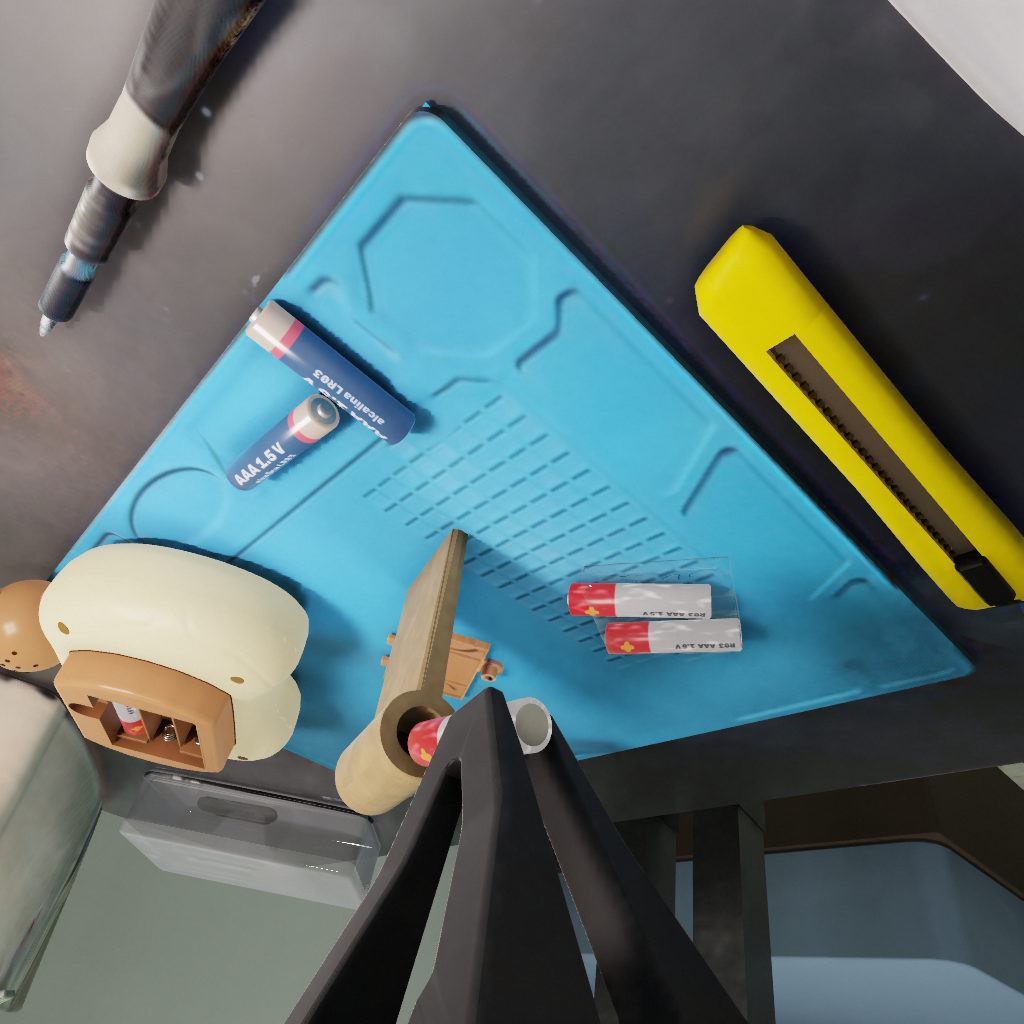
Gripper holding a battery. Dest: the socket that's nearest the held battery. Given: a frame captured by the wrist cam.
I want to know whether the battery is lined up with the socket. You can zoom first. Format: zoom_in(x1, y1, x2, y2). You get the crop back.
zoom_in(340, 680, 470, 810)
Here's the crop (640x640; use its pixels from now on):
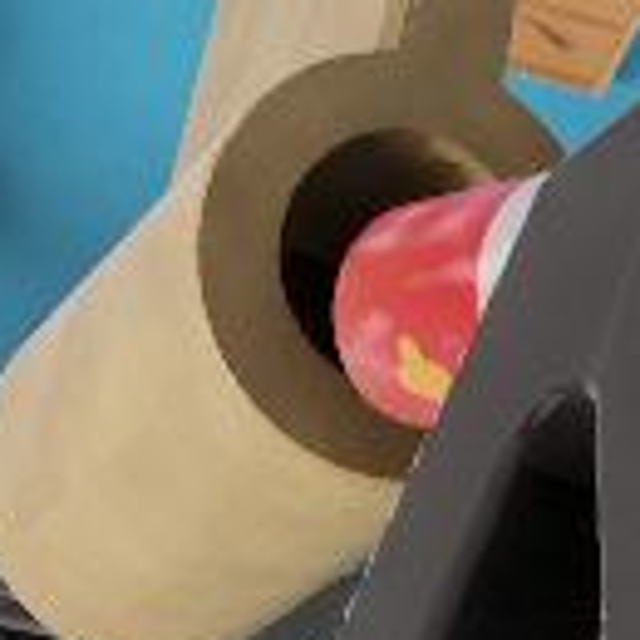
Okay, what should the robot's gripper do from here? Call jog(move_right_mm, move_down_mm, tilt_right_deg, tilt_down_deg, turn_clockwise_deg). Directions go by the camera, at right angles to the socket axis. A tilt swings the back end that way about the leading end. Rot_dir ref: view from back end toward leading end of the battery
jog(0.4, -3.8, -9, -9, 0)
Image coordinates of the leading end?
(413, 315)
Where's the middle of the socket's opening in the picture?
(405, 258)
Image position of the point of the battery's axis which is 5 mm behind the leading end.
(463, 306)
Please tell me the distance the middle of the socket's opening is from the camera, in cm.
18.0 cm
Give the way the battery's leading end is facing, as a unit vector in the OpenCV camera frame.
[-0.57, 0.34, 0.75]
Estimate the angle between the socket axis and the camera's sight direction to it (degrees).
26°
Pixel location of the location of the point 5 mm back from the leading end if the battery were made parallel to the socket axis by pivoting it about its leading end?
(449, 286)
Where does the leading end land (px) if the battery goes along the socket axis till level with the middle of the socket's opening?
(391, 334)
